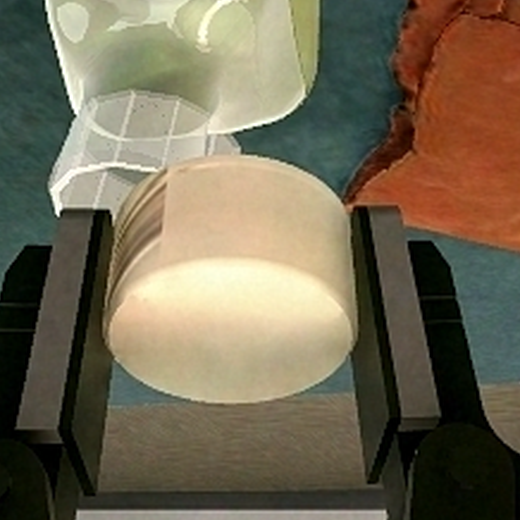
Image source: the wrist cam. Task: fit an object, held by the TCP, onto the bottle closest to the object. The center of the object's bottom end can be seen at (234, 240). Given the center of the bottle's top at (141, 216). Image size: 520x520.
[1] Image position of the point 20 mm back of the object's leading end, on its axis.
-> (231, 343)
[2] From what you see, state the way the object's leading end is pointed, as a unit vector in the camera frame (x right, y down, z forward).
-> [-0.04, -0.75, 0.66]
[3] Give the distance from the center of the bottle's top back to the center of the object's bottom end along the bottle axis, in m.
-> 0.0101 m
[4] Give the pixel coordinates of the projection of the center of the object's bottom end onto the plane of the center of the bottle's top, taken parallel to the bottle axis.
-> (242, 190)
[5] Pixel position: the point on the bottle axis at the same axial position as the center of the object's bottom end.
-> (129, 264)
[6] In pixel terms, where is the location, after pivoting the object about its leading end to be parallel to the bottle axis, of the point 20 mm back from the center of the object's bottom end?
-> (215, 352)
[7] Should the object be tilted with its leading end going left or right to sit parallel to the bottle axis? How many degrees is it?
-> Right, 5°
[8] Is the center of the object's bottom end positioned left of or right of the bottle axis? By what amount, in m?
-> Right, 0.0165 m
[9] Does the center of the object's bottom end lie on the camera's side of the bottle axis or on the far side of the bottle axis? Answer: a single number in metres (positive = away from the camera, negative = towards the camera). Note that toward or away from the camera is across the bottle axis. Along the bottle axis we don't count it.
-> -0.0152
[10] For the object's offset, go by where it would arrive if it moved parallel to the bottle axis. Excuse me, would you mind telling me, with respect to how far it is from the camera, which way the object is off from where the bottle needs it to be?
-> Too near the camera
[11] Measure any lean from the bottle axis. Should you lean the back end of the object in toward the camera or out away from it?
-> away
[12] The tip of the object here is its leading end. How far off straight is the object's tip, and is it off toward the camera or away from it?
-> 11°, away from the camera
